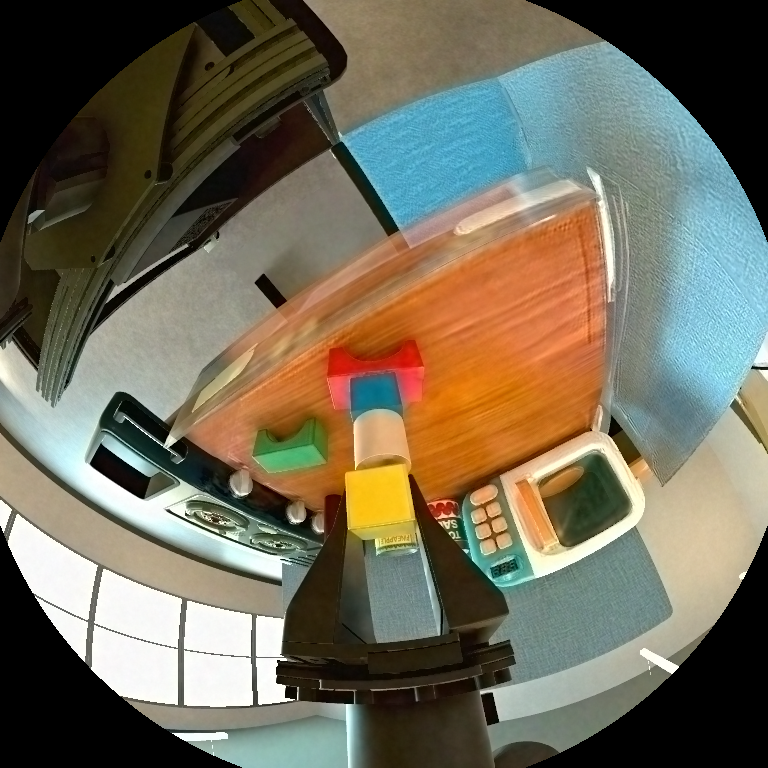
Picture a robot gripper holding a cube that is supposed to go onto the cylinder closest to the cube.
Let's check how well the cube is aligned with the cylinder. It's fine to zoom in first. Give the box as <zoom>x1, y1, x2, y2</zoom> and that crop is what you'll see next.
<zoom>330, 440, 440, 550</zoom>
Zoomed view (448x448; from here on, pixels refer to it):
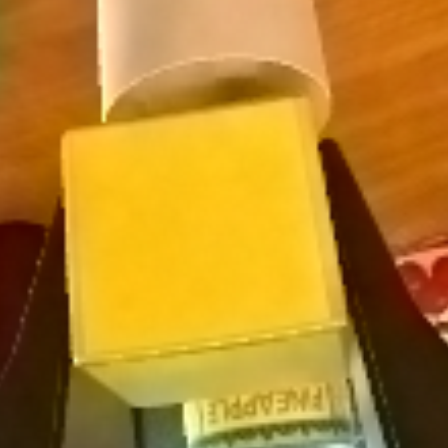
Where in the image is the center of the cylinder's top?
(218, 122)
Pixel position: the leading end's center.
(202, 156)
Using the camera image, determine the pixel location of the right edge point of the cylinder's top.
(333, 109)
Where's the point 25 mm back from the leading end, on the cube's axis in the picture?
(226, 348)
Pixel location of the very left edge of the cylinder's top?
(102, 133)
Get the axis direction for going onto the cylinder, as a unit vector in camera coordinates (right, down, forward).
[-0.10, -0.66, 0.74]
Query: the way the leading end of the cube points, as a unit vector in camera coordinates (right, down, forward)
[-0.12, -0.74, 0.66]
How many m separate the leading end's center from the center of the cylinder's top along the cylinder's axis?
0.003 m
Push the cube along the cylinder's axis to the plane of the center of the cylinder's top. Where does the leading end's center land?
(200, 135)
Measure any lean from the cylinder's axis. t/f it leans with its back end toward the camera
false
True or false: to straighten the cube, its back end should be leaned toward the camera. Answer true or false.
true
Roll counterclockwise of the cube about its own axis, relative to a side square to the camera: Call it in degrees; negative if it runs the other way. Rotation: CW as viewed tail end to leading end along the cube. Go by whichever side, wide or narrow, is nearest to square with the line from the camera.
6.5
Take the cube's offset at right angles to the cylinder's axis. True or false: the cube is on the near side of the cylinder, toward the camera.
False
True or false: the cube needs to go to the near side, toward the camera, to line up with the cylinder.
True
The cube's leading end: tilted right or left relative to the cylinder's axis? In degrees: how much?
left, 0.9 deg
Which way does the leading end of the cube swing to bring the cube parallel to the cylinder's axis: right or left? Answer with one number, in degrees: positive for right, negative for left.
0.9
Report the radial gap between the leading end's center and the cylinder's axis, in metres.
0.004 m
